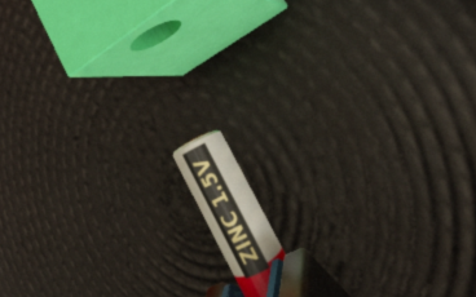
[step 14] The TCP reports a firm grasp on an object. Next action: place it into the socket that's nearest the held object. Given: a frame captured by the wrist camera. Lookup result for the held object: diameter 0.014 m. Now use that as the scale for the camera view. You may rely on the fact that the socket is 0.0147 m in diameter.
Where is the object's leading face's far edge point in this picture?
(196, 142)
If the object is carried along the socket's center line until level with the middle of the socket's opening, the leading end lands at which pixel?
(147, 47)
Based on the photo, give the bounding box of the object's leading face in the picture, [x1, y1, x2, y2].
[171, 127, 218, 152]
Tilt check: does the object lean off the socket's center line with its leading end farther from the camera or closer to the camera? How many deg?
0.4° closer
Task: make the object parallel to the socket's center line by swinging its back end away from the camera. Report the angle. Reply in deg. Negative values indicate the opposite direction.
-0.4
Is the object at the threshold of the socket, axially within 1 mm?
No
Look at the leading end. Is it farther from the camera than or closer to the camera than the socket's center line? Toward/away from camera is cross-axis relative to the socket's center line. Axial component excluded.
Farther
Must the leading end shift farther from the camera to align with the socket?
No
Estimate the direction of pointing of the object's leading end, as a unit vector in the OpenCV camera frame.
[-0.45, -0.88, 0.14]
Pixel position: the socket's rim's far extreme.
(159, 43)
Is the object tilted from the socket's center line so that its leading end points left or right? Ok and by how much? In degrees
0.4° left
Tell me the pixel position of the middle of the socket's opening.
(155, 35)
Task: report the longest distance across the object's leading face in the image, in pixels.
54
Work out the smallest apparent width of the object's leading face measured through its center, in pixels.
5
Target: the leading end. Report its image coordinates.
(194, 140)
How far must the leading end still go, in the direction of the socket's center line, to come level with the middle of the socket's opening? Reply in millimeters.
28 mm
